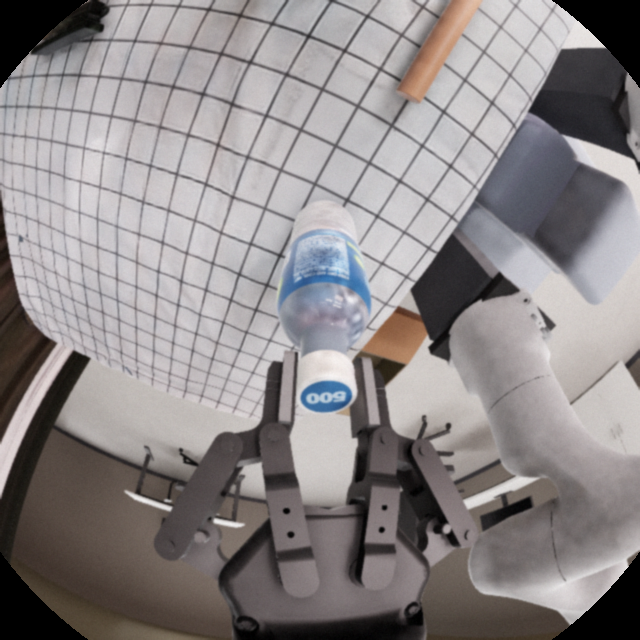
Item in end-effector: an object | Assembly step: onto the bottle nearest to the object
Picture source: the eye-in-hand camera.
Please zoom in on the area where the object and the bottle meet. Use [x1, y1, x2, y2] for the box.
[280, 320, 390, 430]
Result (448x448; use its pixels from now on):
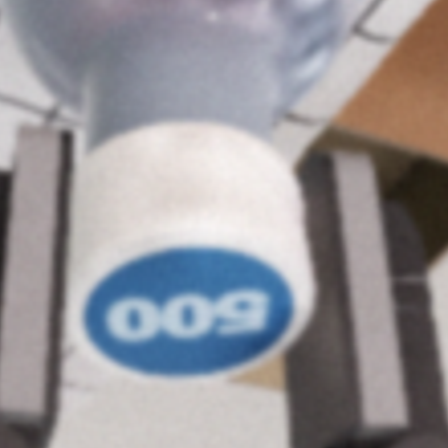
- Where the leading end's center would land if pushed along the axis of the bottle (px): (179, 189)
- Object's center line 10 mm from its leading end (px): (184, 271)

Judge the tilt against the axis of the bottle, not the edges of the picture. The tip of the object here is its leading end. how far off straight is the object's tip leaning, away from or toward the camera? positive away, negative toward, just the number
+6°
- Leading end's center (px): (178, 211)
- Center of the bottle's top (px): (178, 187)
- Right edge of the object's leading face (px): (299, 205)
